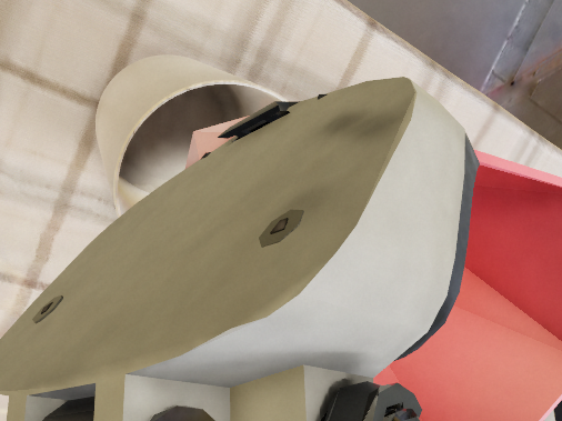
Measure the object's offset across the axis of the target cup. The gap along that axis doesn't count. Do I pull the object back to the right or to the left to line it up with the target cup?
left
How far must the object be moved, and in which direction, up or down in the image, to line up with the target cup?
6 mm down
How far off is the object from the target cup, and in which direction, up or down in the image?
6 mm up
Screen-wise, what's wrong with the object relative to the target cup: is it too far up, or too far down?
It's too far up on the screen.
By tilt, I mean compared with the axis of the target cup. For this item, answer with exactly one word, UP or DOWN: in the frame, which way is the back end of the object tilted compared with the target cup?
UP
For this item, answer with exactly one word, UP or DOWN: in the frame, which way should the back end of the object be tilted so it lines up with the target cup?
DOWN
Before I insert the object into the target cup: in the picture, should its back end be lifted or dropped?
Dropped
